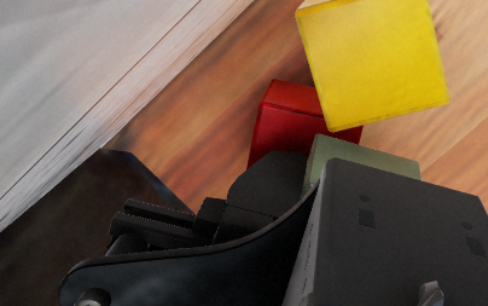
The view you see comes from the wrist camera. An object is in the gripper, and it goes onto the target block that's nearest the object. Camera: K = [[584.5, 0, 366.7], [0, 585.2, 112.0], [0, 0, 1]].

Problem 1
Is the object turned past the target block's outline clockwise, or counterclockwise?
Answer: clockwise
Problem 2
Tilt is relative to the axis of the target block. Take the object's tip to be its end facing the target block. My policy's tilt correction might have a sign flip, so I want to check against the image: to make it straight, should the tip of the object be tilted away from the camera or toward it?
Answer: The tip should be tilted away from the camera.
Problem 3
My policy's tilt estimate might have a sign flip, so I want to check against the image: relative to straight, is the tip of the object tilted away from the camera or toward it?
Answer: The tip is tilted toward the camera.
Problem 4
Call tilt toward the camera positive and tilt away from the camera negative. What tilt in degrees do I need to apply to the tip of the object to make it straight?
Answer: -5°
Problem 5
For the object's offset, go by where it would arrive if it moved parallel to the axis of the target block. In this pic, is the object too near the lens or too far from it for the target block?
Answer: Too far
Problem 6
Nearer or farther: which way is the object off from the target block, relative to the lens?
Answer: Farther
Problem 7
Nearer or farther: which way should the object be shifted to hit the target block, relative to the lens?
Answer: Nearer
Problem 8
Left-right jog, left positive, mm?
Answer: 15.1 mm
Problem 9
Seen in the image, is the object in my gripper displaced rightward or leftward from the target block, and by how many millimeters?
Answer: Rightward, 15.1 mm
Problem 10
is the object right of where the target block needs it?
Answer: yes
